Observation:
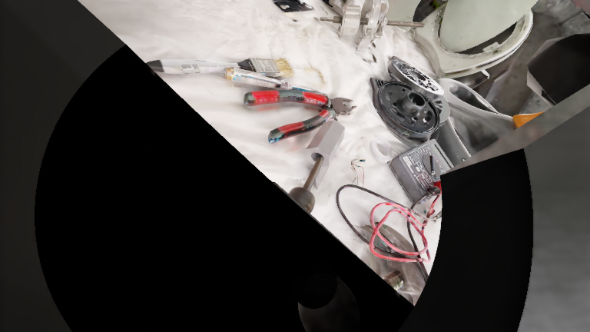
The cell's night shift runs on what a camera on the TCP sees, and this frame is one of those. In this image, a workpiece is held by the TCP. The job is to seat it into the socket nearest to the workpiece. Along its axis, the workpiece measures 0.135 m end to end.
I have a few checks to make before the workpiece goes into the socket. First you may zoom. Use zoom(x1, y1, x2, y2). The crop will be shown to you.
zoom(280, 110, 380, 210)
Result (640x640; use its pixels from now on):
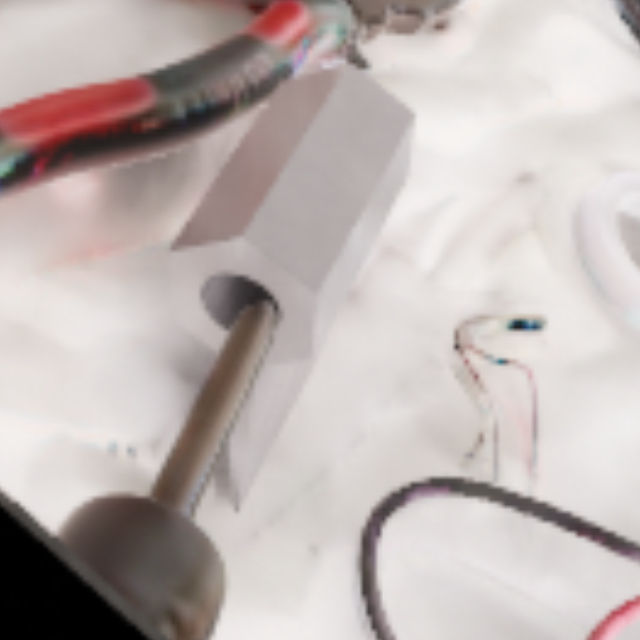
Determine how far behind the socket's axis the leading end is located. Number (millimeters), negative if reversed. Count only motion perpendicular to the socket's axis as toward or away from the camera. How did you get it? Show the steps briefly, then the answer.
Leading end at [267, 305], socket at [240, 306]
Gap along the axis ≈ 1.6 mm
Pushed straight in, it lands at [271, 298]
Its miss has a component of 22.0 px toward the viewer
Scale that way ≈ 4.8 px/mm
Offset = 22.0 / 4.8 = 4.6 mm
=> -4.6
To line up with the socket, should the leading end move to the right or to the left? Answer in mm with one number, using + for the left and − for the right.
3.2
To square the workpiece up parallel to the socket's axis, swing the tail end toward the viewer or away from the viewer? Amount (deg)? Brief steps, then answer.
Leading end at [267, 305]
50 mm back along its center line: [141, 548]
If it were straight, that would be at [111, 577]
The difference has a component of 35.7 px toward the viewer
At about 4.44 px/mm, that's 35.7 / 4.44 = 8.0 mm
Its tail end leans asin(8.0 / 50) = 9° that way, so its leading end points away from the viewer
=> Away, 9°
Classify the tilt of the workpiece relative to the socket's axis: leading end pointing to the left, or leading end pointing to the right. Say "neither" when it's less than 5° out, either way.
neither
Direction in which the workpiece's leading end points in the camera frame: [0.38, -0.58, 0.73]
